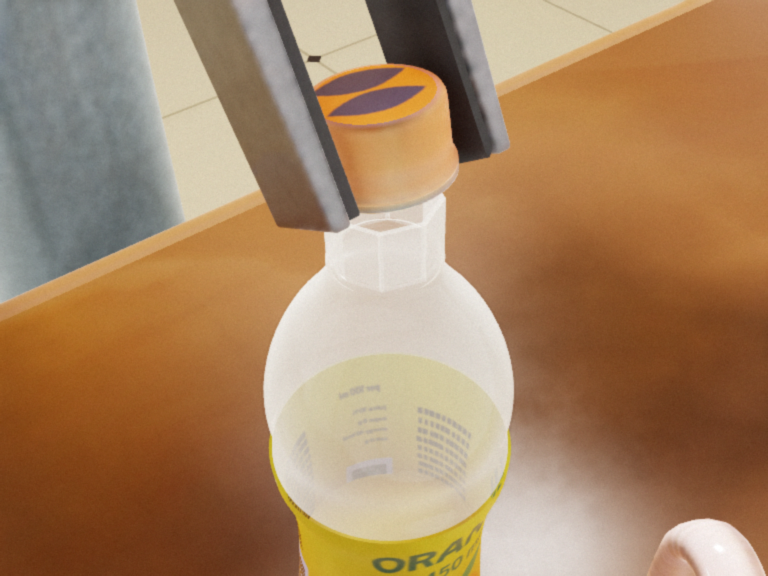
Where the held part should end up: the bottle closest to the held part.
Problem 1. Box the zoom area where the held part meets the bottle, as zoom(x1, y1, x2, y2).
zoom(280, 60, 490, 270)
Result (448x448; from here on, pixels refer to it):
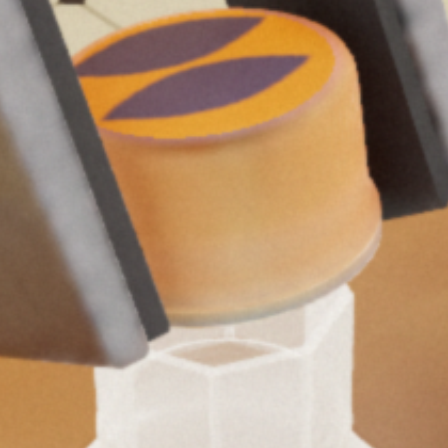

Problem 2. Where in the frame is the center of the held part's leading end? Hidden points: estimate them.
(221,242)

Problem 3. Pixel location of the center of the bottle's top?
(219,291)

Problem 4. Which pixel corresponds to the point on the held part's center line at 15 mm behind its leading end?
(204,115)

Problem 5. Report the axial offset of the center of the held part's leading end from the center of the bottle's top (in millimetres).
6.7 mm

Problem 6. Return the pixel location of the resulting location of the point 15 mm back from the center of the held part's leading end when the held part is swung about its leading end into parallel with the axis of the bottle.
(216,119)

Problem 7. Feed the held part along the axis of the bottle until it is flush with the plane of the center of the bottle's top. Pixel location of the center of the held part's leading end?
(223,294)

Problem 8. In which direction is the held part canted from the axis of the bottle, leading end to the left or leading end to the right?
Right

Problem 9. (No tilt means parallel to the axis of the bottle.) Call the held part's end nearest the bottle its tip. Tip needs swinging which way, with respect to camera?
Away from the camera.

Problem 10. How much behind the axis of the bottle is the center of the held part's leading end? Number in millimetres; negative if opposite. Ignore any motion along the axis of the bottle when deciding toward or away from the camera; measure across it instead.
-0.4
